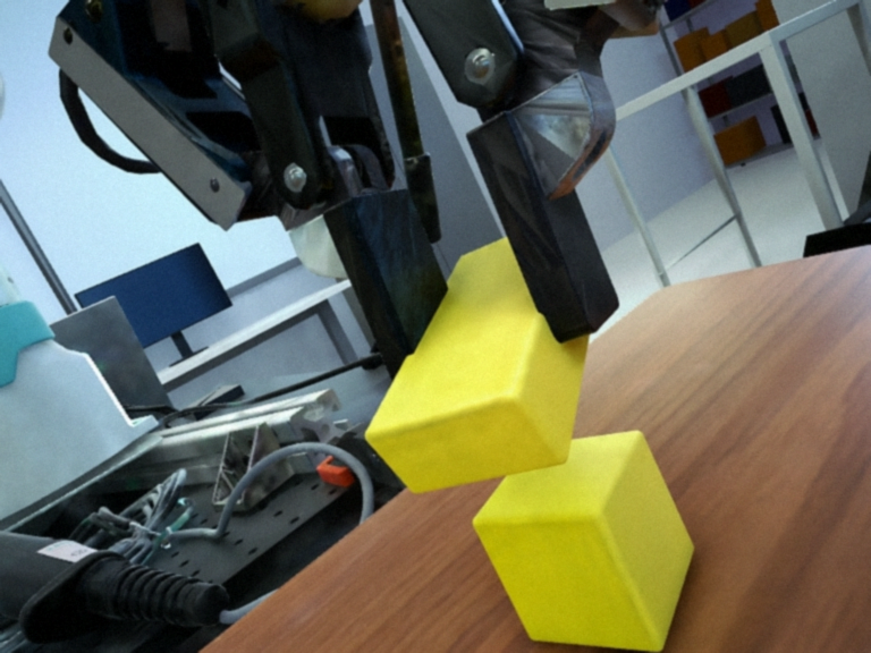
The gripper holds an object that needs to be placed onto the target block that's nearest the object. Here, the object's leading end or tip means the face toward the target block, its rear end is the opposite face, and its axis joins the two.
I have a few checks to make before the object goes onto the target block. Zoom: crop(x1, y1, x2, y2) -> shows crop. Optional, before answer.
crop(260, 120, 750, 610)
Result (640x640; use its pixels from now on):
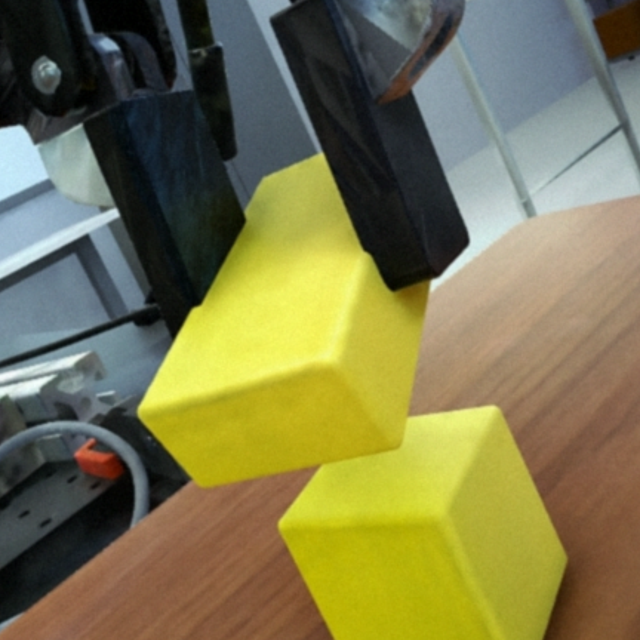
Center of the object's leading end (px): [341, 319]
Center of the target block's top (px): [387, 461]
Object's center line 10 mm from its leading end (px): [308, 266]
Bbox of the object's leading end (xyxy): [199, 185, 450, 493]
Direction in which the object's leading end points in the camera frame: [0.52, 0.77, 0.37]
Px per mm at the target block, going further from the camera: 2.9
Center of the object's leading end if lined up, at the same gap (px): [322, 324]
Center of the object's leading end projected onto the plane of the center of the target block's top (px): [407, 458]
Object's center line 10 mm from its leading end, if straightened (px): [313, 258]
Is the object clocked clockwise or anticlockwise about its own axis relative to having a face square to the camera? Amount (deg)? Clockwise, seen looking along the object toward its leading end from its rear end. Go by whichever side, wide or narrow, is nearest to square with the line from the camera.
29° clockwise
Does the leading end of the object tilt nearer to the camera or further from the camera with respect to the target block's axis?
Further
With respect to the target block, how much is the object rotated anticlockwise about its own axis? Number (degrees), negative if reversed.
9
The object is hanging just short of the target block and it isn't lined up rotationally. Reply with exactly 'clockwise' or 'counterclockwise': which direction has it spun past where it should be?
counterclockwise
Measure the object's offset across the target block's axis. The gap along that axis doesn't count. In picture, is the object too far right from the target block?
Yes
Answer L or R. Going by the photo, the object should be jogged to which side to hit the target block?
L
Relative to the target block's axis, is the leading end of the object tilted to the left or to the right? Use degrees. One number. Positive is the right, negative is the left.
6
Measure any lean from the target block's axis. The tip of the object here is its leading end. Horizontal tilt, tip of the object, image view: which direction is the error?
Right
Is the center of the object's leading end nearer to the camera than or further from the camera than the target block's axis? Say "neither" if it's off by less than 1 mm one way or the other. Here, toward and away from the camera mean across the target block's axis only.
Nearer
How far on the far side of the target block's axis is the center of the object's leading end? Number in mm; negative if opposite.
-1.6
